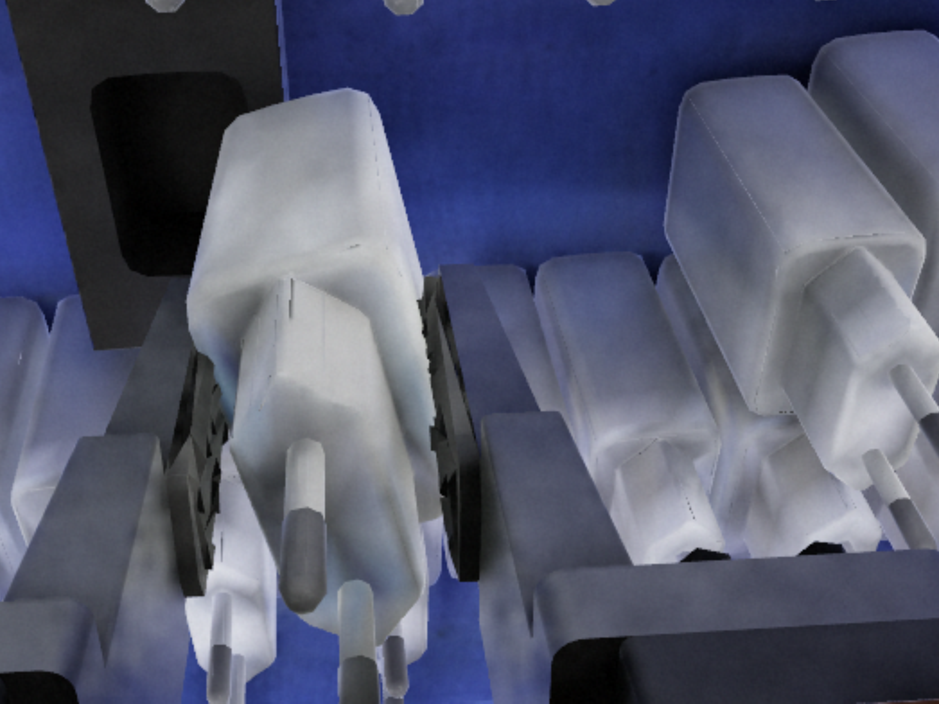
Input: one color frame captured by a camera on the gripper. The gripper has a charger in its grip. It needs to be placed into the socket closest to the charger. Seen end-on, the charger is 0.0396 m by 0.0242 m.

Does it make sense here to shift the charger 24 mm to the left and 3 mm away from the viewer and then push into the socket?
Not yet. Tilt the charger's rear end 3° to the right and 10° away from the viewer, pivoting on its leading end. Roll it 12° clockwise, as seen from its rear end. Then make that move, and guide it straight in.
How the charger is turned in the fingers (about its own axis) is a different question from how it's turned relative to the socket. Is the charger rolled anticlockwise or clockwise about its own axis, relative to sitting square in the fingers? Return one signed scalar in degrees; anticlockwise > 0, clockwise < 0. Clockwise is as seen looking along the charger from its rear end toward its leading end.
+12
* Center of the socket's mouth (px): (181, 180)
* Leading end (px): (327, 213)
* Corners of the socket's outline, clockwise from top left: (83, 77), (243, 68), (265, 270), (126, 279)
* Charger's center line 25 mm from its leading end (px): (328, 289)
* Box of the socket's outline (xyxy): [83, 68, 265, 279]
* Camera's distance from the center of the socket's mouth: 18.4 cm
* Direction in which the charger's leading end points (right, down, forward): [-0.04, -0.47, 0.88]
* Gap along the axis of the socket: 13 mm
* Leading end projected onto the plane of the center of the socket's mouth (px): (324, 169)
